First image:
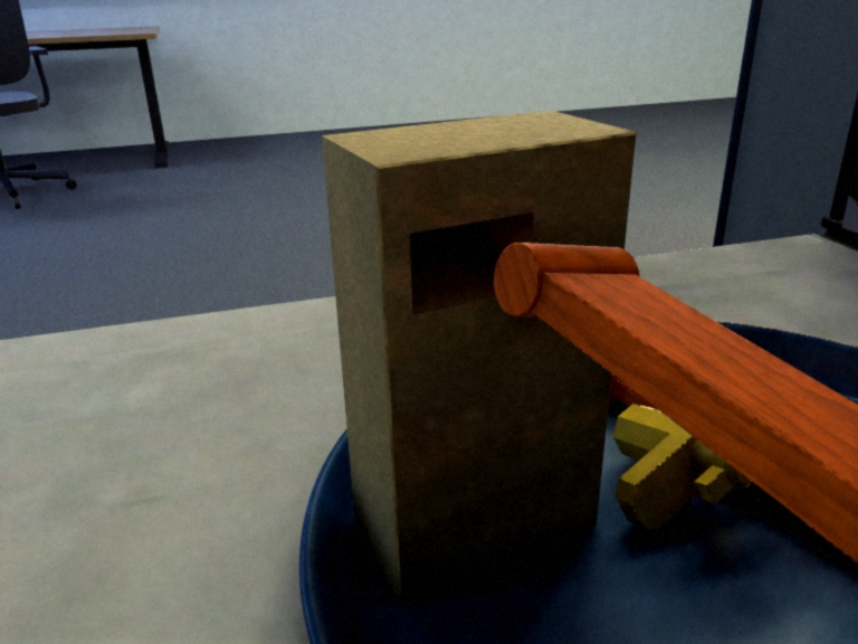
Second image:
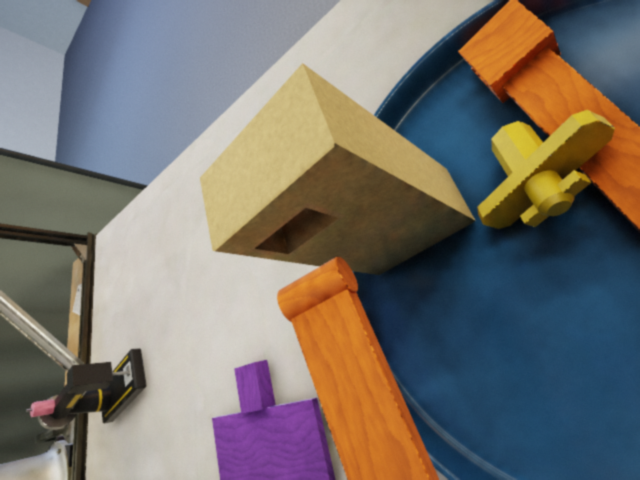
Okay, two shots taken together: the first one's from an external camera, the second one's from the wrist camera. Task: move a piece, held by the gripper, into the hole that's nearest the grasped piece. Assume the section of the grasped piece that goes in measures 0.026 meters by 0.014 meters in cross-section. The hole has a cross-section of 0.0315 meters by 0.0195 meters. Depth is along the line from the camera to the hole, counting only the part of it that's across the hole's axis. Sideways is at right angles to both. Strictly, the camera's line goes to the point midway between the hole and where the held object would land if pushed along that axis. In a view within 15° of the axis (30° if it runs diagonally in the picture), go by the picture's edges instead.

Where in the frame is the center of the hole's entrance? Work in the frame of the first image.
(473, 263)

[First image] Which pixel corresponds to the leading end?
(546, 266)

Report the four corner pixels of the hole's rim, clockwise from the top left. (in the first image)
(409, 233), (533, 212), (530, 289), (412, 315)

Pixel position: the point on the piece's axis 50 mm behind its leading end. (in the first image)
(739, 395)

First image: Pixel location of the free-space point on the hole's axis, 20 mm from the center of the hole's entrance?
(519, 293)

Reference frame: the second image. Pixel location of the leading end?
(310, 273)

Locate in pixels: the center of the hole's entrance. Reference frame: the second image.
(296, 233)

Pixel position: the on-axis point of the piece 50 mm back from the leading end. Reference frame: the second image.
(366, 415)

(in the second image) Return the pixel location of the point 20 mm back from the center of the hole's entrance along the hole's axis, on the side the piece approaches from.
(309, 277)

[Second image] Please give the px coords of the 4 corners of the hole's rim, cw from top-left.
(254, 248), (305, 207), (338, 218), (288, 254)

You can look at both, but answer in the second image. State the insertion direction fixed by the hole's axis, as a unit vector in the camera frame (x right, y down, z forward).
[-0.28, -0.86, 0.43]

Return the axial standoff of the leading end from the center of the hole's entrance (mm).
21.3 mm

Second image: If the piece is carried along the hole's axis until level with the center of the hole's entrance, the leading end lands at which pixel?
(295, 224)

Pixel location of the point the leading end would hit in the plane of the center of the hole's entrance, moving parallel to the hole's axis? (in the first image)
(494, 237)

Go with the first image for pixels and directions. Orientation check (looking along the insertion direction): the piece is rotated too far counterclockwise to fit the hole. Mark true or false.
False

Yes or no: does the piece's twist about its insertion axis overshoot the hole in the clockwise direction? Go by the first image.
Yes

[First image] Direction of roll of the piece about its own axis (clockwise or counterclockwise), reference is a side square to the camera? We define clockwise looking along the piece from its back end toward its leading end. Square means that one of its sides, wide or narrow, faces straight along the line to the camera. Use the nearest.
counterclockwise

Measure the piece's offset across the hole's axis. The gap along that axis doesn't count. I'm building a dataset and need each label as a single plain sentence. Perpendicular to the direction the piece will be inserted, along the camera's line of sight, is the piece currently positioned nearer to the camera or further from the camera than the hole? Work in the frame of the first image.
It is positioned further from the camera.

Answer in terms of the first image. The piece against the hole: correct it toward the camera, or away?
toward the camera

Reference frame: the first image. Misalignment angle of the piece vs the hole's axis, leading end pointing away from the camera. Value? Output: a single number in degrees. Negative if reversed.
-5

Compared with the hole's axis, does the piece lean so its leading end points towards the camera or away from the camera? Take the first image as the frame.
towards

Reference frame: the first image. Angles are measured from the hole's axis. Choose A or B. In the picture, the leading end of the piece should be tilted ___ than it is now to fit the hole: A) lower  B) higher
A
